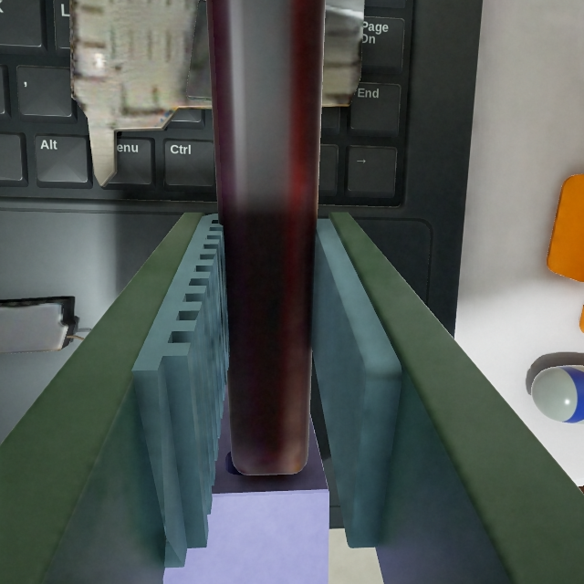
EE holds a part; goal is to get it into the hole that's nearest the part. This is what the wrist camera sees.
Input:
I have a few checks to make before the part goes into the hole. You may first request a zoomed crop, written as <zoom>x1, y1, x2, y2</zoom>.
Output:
<zoom>110, 210, 460, 560</zoom>
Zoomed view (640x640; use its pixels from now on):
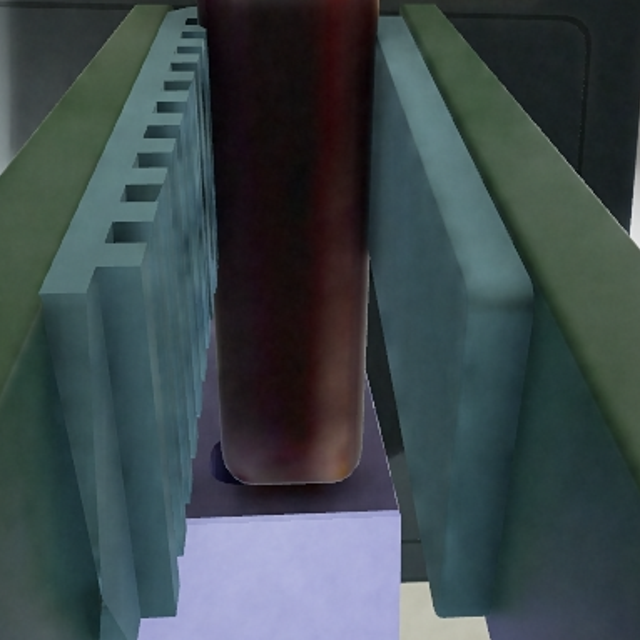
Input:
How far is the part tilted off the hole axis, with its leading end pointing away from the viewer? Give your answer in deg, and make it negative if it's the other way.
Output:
15
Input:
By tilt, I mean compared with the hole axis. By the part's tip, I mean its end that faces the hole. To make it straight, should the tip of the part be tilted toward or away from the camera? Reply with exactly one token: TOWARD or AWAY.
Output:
TOWARD
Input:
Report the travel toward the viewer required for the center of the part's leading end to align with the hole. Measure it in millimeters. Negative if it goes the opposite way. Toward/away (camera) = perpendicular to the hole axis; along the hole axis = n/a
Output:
-5.1
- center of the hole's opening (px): (279, 456)
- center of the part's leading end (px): (293, 463)
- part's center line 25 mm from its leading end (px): (291, 286)
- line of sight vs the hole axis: 60°
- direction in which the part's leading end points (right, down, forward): [-0.01, 0.91, 0.41]
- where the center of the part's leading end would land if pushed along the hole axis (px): (293, 479)
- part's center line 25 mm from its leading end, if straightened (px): (291, 260)
